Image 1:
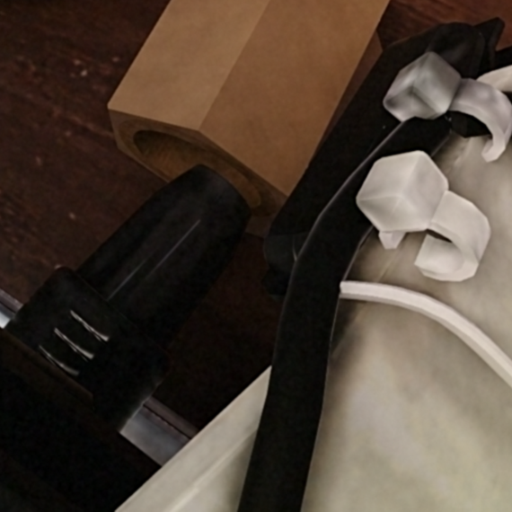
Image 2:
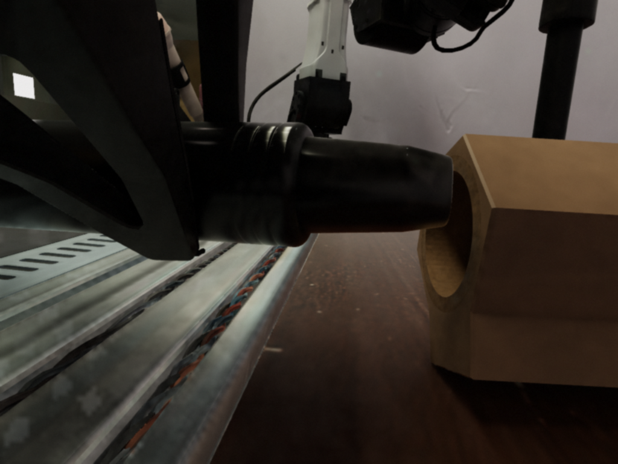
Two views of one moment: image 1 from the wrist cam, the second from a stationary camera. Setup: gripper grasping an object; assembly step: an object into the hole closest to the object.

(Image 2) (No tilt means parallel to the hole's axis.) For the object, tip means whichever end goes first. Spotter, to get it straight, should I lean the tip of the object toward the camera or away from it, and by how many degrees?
Away from the camera, 13°
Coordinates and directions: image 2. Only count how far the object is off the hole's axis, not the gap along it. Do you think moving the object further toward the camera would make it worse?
Yes
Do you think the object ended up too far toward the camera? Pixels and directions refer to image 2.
Yes
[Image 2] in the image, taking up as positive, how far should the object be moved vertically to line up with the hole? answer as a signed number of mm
-10.7 mm
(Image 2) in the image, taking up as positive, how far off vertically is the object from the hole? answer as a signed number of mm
+10.7 mm
